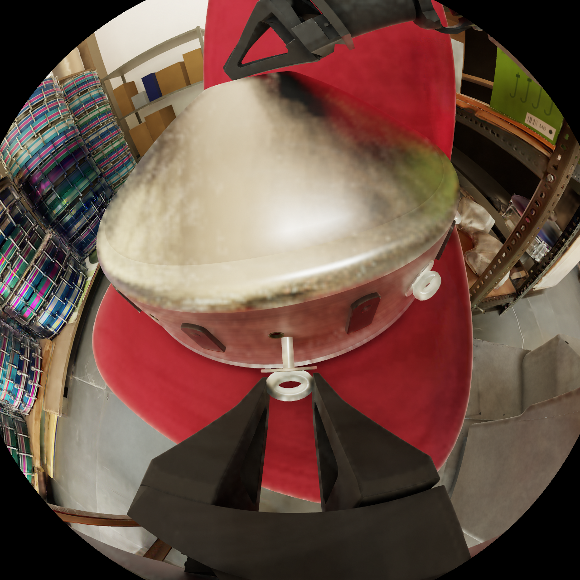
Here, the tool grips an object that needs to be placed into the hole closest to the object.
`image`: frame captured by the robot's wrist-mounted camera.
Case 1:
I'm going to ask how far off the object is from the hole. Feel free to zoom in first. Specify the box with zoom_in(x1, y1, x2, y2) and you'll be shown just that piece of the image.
zoom_in(240, 320, 340, 420)
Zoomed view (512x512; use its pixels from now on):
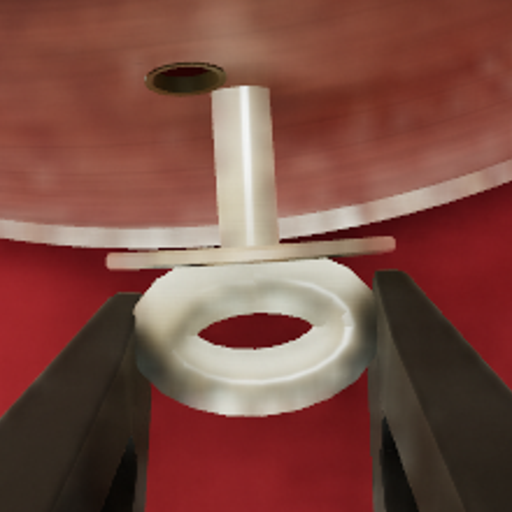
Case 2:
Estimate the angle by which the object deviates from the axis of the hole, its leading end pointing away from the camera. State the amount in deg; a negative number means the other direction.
-14
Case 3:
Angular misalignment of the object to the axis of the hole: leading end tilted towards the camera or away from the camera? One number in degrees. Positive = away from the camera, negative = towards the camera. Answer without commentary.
-14
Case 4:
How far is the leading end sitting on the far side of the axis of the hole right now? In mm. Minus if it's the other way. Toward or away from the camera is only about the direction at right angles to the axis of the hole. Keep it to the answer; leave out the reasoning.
0.6
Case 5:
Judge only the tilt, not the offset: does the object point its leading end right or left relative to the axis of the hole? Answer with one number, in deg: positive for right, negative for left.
1
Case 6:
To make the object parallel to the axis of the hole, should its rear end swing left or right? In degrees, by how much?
Right, 1°
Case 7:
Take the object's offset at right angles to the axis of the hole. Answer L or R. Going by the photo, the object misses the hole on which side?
R
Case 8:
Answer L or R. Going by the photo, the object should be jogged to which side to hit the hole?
L
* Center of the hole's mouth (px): (185, 81)
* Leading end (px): (240, 90)
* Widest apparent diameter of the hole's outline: 65 px
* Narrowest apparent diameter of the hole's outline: 24 px
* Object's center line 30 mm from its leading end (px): (260, 398)
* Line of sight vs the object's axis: 82°
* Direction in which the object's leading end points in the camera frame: [-0.06, -0.94, 0.34]
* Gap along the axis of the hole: 1.1 mm
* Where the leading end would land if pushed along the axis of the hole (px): (239, 80)
